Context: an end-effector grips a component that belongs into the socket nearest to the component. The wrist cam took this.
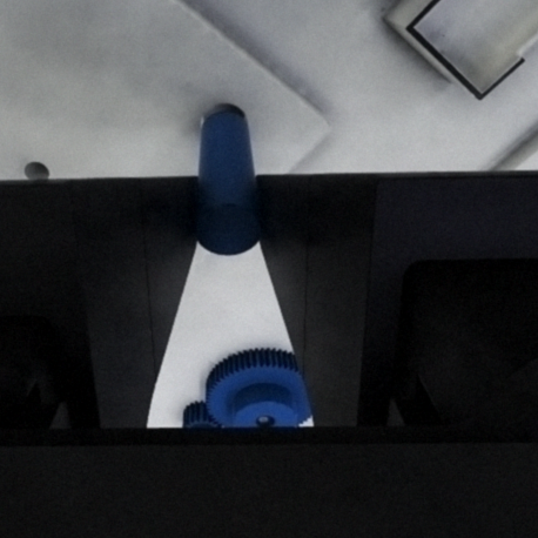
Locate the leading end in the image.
(225, 132)
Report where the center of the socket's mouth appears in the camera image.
(224, 125)
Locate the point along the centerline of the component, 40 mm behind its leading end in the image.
(227, 208)
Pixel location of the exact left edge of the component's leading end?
(201, 133)
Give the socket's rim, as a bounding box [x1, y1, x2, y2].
[200, 103, 247, 146]
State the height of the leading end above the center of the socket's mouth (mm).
10.5 mm
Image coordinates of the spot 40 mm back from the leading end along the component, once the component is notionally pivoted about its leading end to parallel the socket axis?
(228, 200)
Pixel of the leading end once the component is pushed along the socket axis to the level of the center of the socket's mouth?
(224, 119)
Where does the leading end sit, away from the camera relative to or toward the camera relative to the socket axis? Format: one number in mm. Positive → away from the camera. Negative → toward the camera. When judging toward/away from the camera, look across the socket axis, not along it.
-2.3
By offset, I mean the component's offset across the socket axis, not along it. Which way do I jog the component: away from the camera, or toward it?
away
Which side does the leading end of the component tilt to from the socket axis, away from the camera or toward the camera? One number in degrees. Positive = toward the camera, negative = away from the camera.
3.7
